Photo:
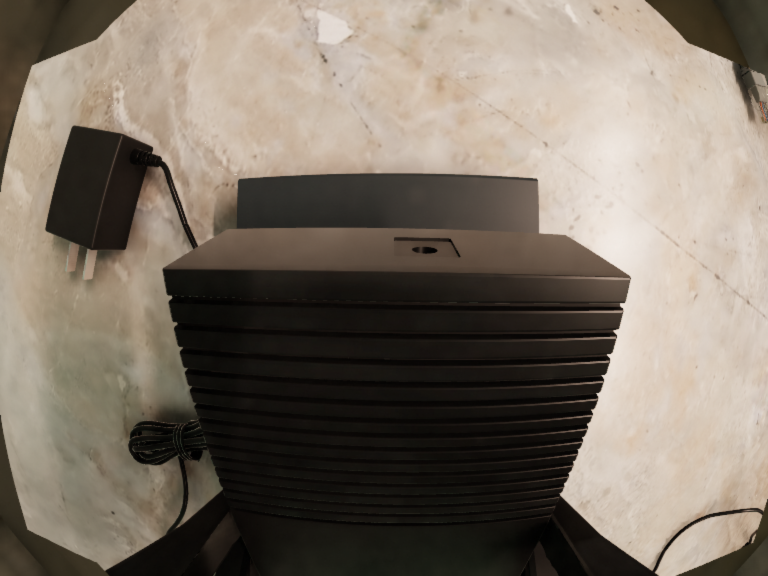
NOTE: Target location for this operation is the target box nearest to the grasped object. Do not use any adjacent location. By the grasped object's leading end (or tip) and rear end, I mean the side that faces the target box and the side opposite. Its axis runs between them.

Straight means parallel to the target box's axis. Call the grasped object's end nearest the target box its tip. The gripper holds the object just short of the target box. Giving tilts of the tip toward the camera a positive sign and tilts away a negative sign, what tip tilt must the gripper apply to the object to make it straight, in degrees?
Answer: -16°

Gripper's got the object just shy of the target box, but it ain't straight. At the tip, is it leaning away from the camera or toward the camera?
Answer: Toward

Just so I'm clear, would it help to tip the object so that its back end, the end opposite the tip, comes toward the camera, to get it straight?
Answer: Yes

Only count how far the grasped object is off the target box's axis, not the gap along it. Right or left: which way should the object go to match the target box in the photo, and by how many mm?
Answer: Left, 1.6 mm

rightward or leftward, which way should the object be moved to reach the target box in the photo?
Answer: leftward

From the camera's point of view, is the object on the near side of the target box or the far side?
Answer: The far side.

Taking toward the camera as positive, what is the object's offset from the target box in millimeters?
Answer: -9.8 mm
